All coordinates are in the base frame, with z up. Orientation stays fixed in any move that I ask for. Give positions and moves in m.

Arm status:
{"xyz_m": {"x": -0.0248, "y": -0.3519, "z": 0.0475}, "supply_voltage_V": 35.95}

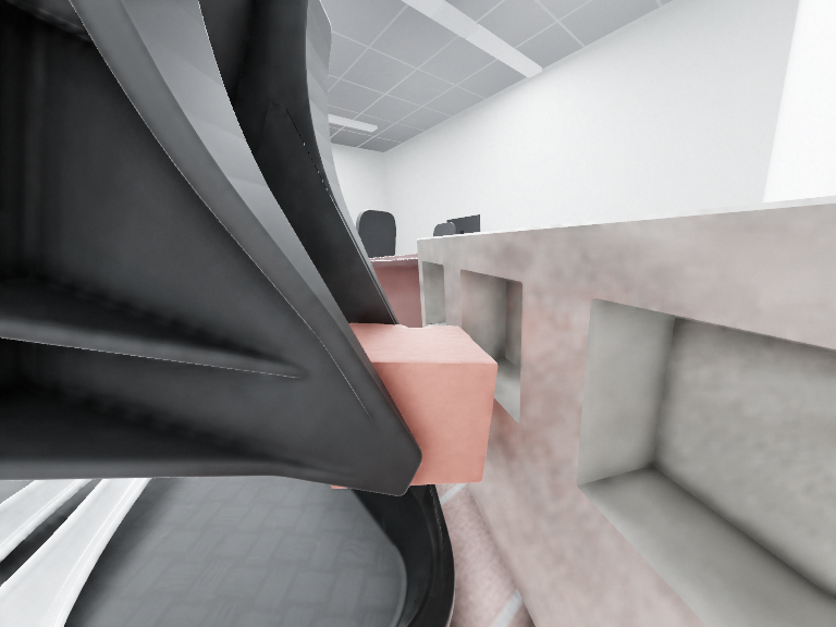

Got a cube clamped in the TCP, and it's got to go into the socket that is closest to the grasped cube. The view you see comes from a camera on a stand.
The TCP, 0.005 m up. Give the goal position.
{"x": -0.0248, "y": -0.3519, "z": 0.0525}
